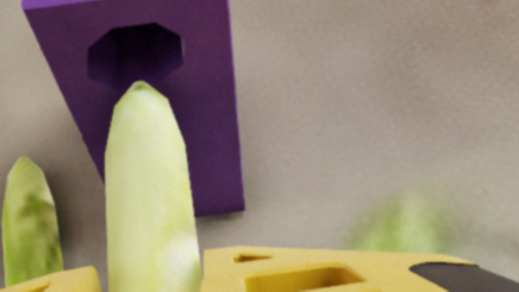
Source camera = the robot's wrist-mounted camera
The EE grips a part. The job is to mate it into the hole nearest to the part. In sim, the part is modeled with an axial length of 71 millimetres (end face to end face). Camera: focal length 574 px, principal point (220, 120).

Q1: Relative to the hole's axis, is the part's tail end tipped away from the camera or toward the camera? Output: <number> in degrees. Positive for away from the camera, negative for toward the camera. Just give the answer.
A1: 7
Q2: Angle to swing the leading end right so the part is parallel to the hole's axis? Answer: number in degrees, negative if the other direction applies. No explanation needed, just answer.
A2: 2
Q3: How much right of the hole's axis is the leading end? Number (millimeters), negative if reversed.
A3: 0.5
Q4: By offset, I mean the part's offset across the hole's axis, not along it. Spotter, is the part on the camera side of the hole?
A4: No
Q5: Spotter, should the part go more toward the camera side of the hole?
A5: Yes
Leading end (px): (139, 83)
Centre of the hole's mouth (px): (134, 58)
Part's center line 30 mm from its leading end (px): (152, 251)
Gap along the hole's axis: 1.0 mm
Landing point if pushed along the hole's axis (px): (138, 79)
